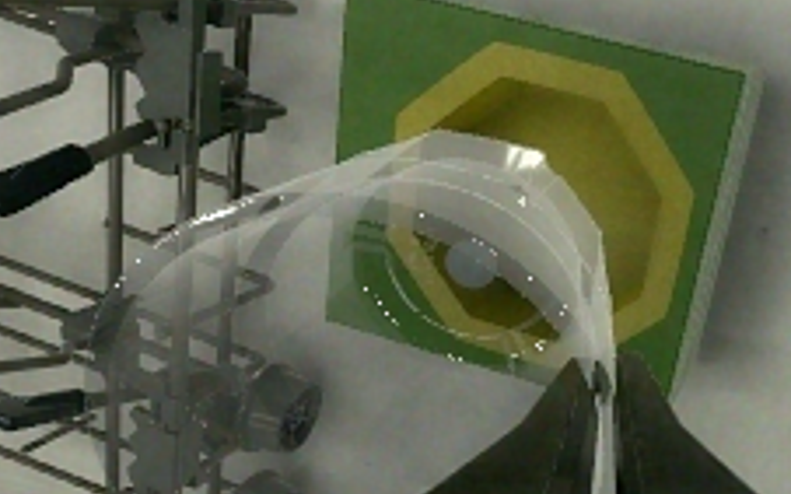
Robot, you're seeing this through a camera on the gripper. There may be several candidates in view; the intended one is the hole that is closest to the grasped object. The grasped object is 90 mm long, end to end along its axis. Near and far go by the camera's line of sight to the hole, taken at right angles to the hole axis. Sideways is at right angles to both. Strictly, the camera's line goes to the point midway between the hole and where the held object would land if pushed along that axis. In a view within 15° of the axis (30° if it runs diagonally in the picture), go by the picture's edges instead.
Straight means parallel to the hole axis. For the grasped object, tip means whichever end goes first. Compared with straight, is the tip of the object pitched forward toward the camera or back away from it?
The tip is pitched back away from the camera.
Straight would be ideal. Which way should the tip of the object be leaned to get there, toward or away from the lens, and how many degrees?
Toward the lens, 9°
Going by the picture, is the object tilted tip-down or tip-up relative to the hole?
tip-up
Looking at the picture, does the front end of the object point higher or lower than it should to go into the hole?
higher
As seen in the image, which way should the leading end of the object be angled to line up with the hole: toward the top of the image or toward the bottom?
bottom
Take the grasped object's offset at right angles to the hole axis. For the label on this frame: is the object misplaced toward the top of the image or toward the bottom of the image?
Bottom
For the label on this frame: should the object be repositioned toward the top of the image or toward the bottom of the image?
Top
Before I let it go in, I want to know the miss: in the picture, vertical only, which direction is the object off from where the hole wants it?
Down
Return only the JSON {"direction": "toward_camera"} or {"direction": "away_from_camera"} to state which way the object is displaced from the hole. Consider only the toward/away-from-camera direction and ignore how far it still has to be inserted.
{"direction": "away_from_camera"}
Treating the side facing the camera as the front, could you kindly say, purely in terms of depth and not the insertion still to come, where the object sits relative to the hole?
Behind it
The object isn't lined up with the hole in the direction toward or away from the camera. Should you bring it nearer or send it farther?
Nearer
